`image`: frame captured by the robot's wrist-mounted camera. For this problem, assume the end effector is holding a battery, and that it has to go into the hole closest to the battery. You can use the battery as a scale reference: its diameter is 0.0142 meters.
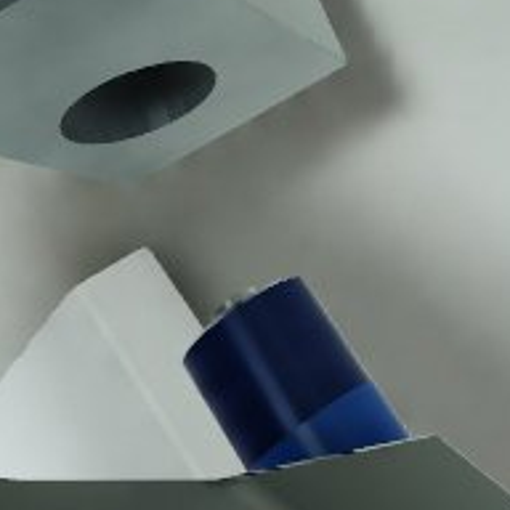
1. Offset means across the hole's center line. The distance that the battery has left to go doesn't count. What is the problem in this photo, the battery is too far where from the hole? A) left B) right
B
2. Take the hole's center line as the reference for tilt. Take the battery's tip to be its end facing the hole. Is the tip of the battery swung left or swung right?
It's swung left.
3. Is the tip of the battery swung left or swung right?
It's swung left.
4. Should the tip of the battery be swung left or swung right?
It should be swung right.
